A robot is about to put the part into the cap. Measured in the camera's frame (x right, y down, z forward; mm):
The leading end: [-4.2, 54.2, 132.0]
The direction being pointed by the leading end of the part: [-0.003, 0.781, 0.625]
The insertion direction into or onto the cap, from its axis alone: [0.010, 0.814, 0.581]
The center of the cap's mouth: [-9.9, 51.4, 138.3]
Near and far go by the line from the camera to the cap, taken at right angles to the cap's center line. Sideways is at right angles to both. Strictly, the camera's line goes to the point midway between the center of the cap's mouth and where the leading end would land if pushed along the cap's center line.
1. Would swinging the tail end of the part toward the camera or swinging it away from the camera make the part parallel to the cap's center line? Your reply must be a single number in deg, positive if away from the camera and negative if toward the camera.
3
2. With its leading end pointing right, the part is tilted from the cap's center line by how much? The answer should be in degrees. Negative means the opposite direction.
0
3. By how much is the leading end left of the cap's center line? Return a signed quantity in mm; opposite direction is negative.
-5.0
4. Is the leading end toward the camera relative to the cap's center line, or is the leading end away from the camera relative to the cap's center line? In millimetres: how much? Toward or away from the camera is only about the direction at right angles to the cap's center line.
toward, 7.4 mm
